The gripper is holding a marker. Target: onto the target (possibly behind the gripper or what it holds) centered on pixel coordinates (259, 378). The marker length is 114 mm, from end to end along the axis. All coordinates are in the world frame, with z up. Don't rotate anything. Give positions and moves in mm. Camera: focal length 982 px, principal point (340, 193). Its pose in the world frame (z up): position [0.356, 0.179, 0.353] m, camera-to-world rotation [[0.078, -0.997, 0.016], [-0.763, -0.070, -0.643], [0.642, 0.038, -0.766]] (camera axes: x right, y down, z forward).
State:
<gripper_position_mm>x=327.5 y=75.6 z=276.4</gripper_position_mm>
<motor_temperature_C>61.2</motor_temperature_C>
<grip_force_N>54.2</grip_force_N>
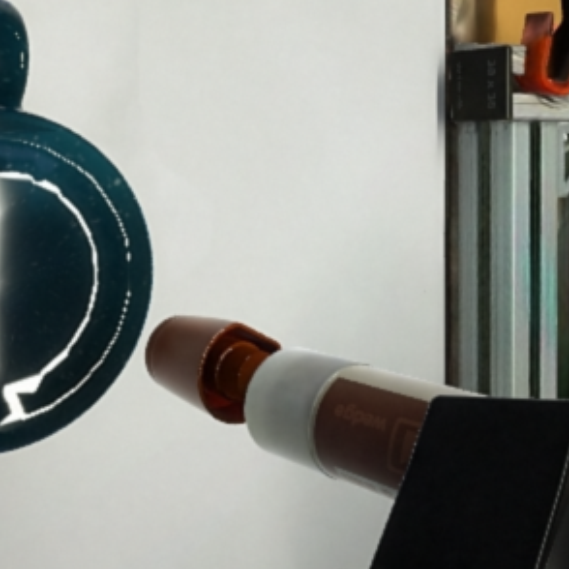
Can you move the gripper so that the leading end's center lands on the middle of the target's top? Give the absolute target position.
x=329.0 y=73.3 z=264.9
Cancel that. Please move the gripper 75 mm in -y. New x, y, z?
x=327.5 y=0.6 z=276.4
